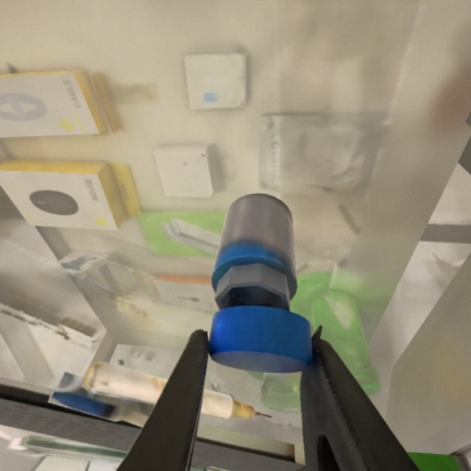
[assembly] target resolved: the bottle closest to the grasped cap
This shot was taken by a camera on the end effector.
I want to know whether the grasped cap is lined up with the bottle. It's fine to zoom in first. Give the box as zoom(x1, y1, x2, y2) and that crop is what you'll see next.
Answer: zoom(160, 230, 340, 410)
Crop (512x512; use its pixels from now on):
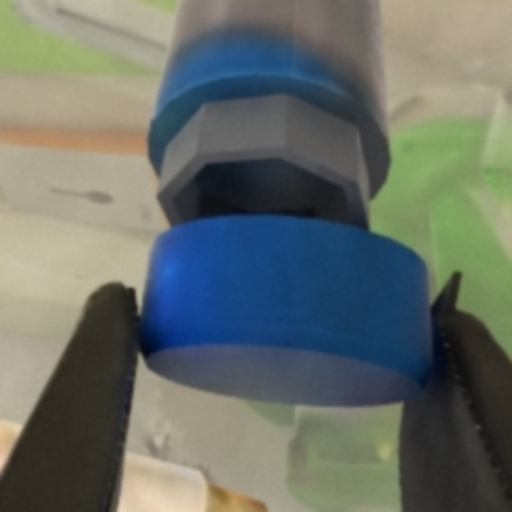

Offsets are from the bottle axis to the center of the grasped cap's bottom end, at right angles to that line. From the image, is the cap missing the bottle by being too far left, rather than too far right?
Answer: No

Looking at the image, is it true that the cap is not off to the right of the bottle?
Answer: No

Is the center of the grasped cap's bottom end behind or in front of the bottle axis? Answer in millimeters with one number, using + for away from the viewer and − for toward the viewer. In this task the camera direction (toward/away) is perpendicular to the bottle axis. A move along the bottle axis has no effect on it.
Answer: 2.4

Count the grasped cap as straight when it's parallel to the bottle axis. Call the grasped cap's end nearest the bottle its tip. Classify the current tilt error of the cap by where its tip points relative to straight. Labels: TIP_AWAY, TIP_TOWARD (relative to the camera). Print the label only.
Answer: TIP_TOWARD

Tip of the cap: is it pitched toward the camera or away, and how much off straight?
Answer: Toward, 13.8°

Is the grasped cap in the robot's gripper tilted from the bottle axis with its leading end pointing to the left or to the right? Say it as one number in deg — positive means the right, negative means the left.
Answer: 0.1
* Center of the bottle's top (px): (262, 216)
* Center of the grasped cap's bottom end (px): (286, 266)
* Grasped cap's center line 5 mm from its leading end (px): (283, 321)
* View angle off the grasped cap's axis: 72.4°
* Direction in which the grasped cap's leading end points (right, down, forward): [0.10, -0.82, 0.57]
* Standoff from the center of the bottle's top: 3.7 mm
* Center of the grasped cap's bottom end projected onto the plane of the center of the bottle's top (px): (288, 233)
